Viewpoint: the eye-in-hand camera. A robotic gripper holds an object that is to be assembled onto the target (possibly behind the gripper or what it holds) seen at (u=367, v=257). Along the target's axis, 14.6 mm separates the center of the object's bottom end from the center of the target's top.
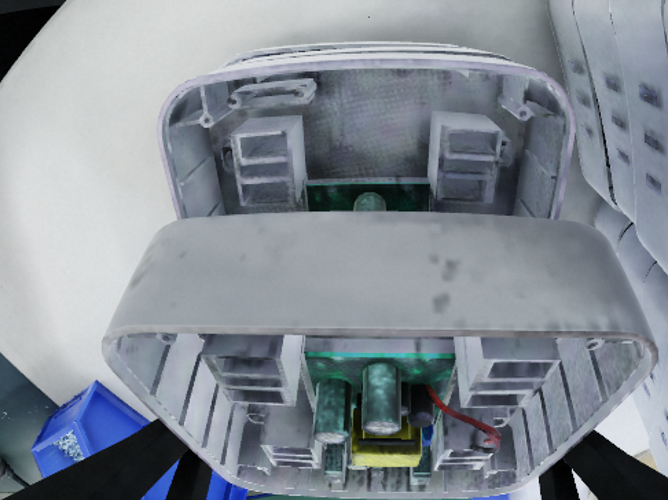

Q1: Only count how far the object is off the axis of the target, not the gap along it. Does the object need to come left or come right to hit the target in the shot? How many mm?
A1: Left, 3 mm
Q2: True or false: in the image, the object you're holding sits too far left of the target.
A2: False
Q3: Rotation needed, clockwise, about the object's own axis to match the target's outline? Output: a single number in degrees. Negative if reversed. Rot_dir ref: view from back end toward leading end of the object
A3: -1
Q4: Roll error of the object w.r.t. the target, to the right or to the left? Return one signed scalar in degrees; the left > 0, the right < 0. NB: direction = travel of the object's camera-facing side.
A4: -1
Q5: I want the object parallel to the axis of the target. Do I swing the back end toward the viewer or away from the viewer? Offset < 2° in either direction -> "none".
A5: Toward
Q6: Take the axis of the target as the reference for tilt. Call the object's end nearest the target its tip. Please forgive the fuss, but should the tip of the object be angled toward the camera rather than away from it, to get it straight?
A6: No
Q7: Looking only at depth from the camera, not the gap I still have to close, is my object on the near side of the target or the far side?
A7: It's on the far side.
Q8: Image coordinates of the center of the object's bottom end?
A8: x=379, y=360
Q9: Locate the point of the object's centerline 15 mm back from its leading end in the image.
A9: x=378, y=416
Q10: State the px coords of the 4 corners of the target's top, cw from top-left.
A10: x=143, y=87, x=585, y=73, x=514, y=383, x=230, y=384
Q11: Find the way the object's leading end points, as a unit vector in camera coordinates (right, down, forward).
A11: [0.04, -0.81, 0.58]
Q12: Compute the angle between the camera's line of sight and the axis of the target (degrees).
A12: 32
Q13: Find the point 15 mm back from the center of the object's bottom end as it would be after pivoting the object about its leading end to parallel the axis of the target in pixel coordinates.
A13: x=379, y=408
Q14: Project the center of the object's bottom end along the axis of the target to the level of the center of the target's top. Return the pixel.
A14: x=379, y=322
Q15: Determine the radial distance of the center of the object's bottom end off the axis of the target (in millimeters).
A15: 21
